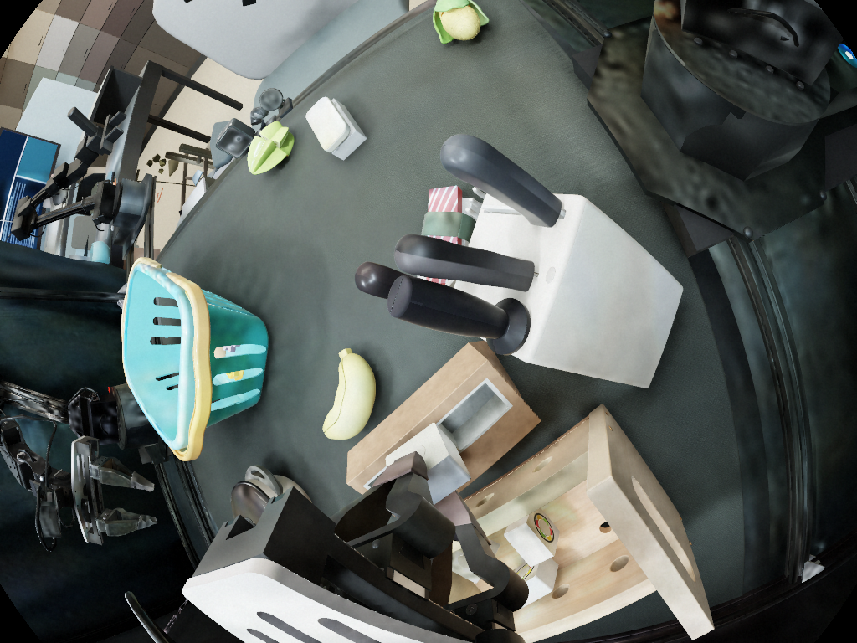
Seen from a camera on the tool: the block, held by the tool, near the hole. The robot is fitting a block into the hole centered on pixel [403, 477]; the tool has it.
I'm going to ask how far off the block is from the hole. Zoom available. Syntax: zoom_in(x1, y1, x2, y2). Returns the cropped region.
zoom_in(350, 330, 560, 540)
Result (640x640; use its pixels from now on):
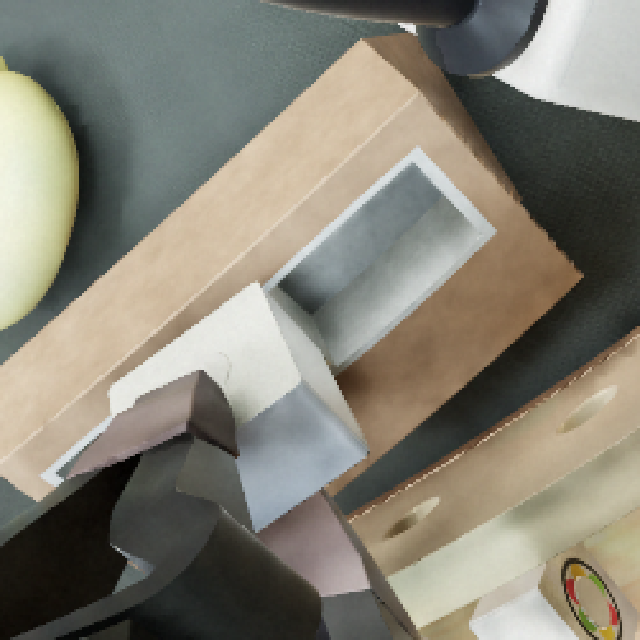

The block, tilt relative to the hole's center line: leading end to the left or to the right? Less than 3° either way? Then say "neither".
neither

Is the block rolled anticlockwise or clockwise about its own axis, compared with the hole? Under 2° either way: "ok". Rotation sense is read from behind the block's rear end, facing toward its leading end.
clockwise

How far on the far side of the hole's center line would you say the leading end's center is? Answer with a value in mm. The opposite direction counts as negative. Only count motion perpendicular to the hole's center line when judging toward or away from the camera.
-19

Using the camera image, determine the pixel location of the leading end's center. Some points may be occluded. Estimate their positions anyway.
(214, 368)

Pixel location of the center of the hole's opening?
(163, 448)

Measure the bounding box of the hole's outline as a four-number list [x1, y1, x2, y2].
[52, 355, 275, 531]

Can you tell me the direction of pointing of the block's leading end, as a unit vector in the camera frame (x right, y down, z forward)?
[-0.18, -0.19, 0.96]

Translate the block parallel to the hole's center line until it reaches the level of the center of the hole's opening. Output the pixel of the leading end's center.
(211, 361)

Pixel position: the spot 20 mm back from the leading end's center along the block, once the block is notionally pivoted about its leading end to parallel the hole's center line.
(231, 425)

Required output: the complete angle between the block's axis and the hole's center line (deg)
1
